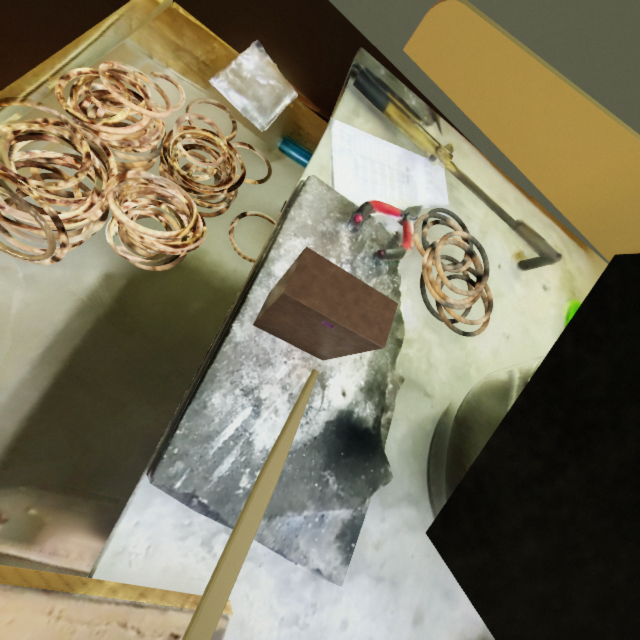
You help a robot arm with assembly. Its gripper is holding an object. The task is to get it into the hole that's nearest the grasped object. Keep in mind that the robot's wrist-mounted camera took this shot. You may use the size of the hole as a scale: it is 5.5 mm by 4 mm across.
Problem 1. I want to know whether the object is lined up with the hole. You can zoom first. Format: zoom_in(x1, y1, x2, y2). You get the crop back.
zoom_in(240, 270, 400, 430)
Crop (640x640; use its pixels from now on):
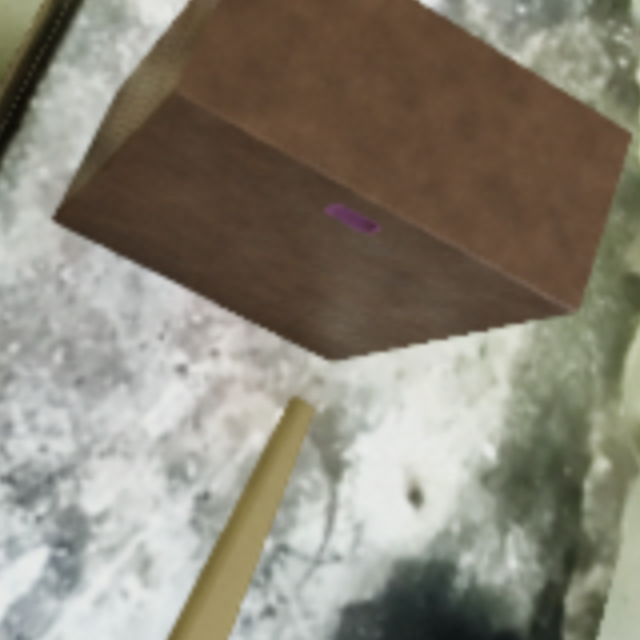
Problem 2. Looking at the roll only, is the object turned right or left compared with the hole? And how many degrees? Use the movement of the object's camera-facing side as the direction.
Unclear from this view: somewhere between 8 deg left and 37 deg right. I'd look again from closer, or from another side.
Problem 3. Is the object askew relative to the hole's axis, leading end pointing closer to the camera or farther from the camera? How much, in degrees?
Farther, 4 deg
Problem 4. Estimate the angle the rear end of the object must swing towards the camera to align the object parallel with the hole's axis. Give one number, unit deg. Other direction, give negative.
-4
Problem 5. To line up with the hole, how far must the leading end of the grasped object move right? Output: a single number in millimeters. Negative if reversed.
-2
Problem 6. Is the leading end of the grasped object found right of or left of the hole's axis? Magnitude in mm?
Right, 2 mm
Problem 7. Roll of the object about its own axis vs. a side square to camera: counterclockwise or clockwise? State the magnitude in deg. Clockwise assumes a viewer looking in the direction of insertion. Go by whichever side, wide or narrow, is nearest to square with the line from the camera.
Unclear from this view: probably between 65 deg clockwise and 21 deg clockwise. I'd look again from closer, or from another side.
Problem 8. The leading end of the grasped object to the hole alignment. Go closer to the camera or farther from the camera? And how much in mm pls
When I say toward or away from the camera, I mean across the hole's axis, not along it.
Farther, 7 mm
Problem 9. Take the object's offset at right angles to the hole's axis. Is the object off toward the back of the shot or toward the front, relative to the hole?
Toward the front
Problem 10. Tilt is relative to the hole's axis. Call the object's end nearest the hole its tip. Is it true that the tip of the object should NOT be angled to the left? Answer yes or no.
no
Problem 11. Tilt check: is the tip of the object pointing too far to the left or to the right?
right
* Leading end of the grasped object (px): (303,402)
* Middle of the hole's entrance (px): (352,218)
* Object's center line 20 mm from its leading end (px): (219,591)
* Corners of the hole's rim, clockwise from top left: (325,211), (339,204), (380,226), (365,233)
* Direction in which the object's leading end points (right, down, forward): [0.39, -0.82, 0.42]
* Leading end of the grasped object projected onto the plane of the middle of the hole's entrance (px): (380,205)
